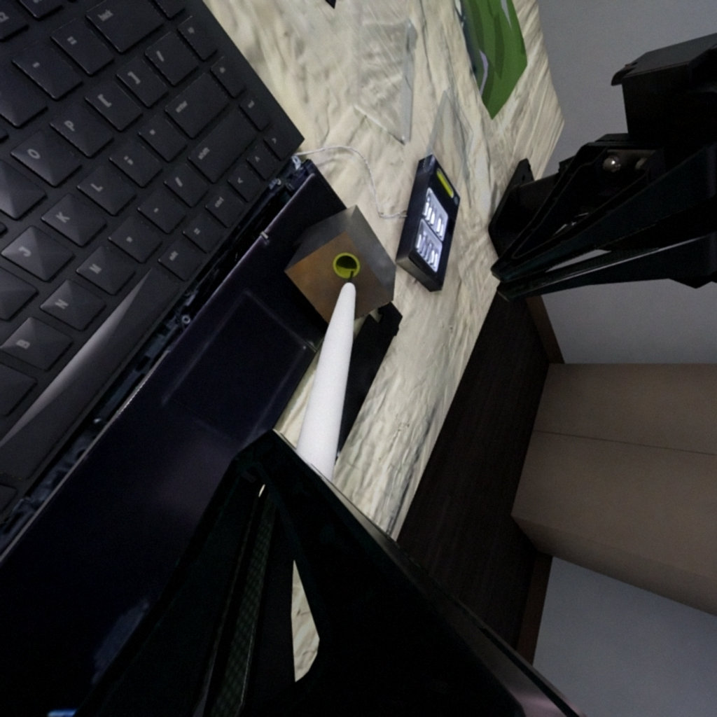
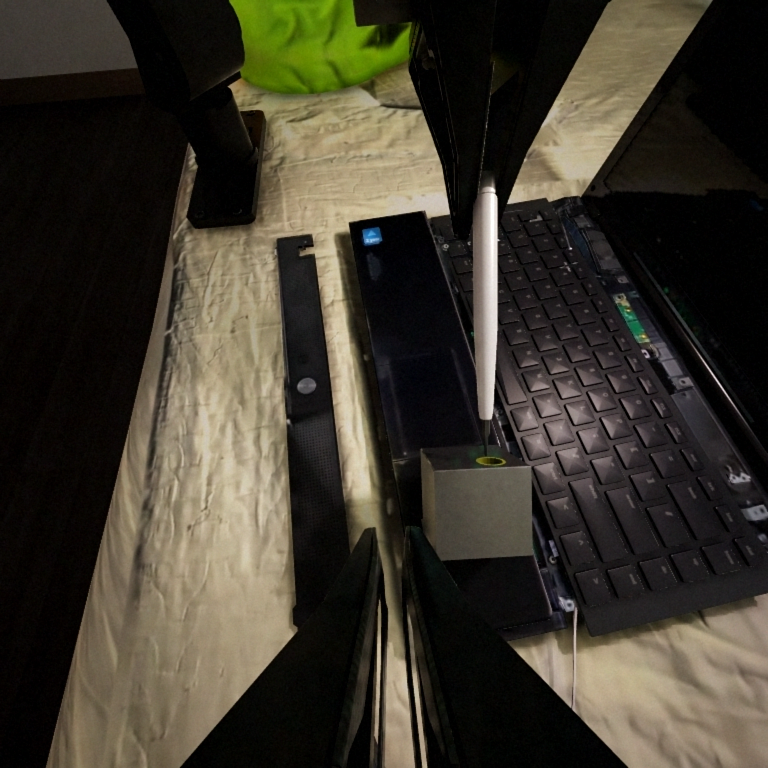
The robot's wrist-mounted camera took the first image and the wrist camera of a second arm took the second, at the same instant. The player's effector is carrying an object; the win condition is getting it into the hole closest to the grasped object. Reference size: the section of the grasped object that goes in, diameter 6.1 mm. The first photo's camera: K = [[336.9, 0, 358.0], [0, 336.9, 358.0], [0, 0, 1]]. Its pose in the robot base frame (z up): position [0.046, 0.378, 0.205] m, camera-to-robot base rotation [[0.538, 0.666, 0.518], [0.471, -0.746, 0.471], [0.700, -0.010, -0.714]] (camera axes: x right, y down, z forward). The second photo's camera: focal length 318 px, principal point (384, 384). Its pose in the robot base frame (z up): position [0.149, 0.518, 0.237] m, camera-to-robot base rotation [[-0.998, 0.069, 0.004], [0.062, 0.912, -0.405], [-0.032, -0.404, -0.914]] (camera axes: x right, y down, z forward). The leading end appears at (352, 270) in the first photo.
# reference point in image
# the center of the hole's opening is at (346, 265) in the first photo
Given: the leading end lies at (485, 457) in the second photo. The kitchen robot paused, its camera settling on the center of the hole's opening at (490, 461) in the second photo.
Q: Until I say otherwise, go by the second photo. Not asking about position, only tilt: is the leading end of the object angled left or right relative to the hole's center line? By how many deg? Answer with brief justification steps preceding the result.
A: Leading end at (485, 457)
50 mm back along its center line: (485, 353)
If it were straight, that would be at (483, 353)
The difference has a component of 2.1 px right
At about 2.23 px/mm, that's 2.1 / 2.23 = 0.9 mm
Its back end leans asin(0.9 / 50) = 1° that way, so its leading end points left
So: Left, 1°
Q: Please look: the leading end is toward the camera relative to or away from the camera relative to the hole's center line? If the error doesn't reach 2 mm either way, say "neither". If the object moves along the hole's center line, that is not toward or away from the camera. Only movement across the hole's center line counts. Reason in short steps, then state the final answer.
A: The second photo: leading end at (485, 457), hole at (490, 461)
The first photo: leading end at (352, 270), hole at (346, 265)
Let g be the gap along the axis, d the offset away from the second photo's camera, and s the offset to the right in the second photo
s ≈ -2.2 mm
In the second photo it looks 1.6 mm out along the axis: 0.96 g + 0.28 d = 1.6
In the first photo it looks 3.8 mm across the axis (right is positive): -0.83 d - 0.56 s = 3.8
Solving: g = 2.6 mm, d = -3.1 mm
So: Toward
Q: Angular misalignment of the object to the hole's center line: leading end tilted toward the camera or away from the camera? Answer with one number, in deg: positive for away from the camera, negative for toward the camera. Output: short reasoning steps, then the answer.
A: If it were straight, the object would be seen about 74° from end-on
It's seen about 71° from end-on
Its back end leans 74 - 71 = 3° toward the camera, so its leading end points away from the camera
So: 3
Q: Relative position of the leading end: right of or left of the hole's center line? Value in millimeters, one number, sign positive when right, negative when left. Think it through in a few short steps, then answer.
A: Leading end at (485, 457), hole at (490, 461)
Gap along the axis ≈ 2.6 mm
Pushed straight in, it lands at (486, 462)
Its miss has a component of 4.6 px left
Scale that way ≈ 2.16 px/mm
Offset = 4.6 / 2.16 = 2.1 mm
So: -2.1
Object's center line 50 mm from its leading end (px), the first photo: (342, 323)
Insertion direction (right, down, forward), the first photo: [0.12, -0.64, 0.76]
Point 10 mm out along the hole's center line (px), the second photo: (490, 440)
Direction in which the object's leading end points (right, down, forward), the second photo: [0.04, 0.99, 0.11]
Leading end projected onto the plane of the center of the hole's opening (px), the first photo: (353, 268)
